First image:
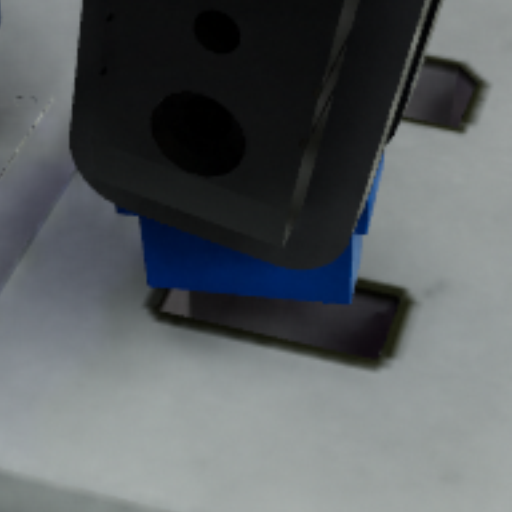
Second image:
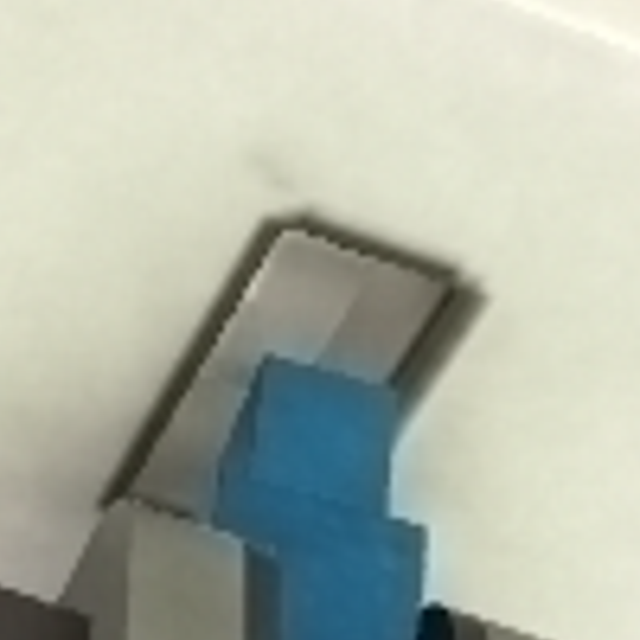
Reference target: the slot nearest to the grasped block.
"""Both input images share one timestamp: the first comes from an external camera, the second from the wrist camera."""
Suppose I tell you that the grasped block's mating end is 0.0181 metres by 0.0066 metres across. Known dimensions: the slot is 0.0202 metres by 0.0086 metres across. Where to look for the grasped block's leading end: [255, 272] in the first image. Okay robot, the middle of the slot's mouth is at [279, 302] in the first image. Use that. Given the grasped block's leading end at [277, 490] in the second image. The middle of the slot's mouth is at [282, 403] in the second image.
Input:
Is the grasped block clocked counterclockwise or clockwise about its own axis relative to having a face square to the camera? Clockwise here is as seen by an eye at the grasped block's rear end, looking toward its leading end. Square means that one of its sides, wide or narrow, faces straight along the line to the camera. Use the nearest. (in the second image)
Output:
clockwise

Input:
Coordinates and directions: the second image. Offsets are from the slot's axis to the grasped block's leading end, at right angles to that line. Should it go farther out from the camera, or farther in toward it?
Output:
Farther in toward the camera, 2.2 mm.

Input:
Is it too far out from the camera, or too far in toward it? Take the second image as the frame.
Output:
Too far out from the camera, 2.2 mm.

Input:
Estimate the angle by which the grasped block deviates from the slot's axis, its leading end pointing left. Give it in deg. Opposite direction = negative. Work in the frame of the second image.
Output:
-3

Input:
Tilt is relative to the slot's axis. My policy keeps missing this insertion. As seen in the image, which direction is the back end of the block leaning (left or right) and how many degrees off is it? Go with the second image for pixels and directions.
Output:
Left, 3 degrees

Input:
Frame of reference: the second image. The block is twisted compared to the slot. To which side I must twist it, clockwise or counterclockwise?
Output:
Clockwise

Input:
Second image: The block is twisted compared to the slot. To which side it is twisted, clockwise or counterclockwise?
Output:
Counterclockwise

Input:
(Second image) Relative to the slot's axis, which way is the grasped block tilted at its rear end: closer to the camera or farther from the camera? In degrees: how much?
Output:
3 degrees farther
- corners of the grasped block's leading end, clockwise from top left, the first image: [162, 241], [361, 259], [352, 305], [146, 286]
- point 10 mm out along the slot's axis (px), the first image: [283, 214]
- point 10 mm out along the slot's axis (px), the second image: [274, 561]
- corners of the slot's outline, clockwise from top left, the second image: [283, 229], [457, 289], [281, 560], [119, 509]
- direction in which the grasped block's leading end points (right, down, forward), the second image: [0.07, -0.77, 0.63]
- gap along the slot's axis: 3.5 mm
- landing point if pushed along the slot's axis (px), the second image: [280, 436]
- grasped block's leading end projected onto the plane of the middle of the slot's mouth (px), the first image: [254, 302]
